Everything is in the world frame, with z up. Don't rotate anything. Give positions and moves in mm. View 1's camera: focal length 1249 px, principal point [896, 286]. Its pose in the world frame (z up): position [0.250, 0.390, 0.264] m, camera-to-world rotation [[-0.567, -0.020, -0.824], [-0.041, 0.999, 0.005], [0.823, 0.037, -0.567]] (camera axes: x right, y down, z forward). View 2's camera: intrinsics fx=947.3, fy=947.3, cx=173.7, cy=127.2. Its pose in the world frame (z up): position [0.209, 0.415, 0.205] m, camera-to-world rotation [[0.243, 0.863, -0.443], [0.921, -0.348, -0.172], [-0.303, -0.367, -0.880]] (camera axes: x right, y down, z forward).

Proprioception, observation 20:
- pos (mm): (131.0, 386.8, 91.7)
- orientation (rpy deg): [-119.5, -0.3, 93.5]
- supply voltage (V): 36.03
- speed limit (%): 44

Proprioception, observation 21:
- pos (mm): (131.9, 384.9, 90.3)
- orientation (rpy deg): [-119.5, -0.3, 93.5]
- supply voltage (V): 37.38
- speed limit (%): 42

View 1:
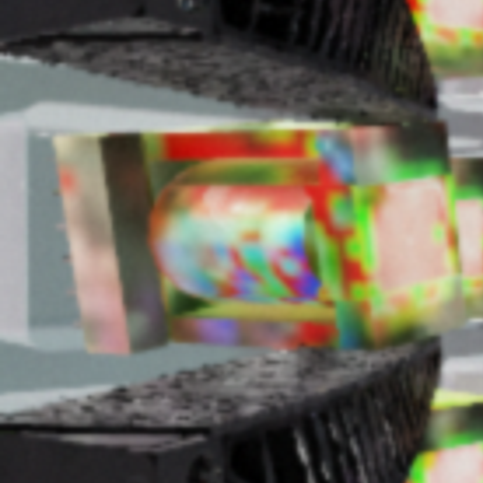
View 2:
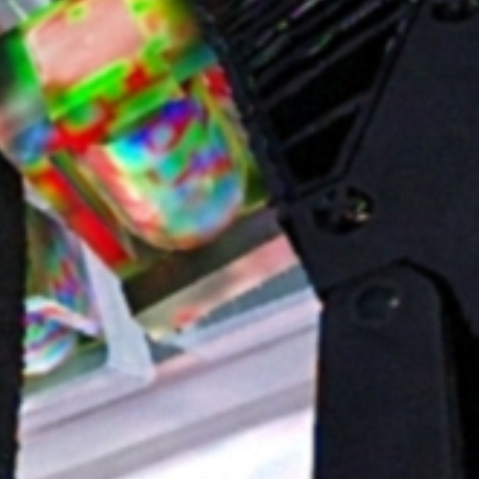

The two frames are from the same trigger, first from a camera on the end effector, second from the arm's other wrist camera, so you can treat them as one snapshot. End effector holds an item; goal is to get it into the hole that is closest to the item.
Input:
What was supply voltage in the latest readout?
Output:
37.38 V

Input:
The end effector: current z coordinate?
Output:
90.3

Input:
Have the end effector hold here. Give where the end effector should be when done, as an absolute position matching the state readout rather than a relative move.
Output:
(131.9, 384.9, 90.3)

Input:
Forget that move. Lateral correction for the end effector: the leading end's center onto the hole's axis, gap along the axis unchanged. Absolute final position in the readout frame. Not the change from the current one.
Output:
(124.5, 384.8, 90.3)
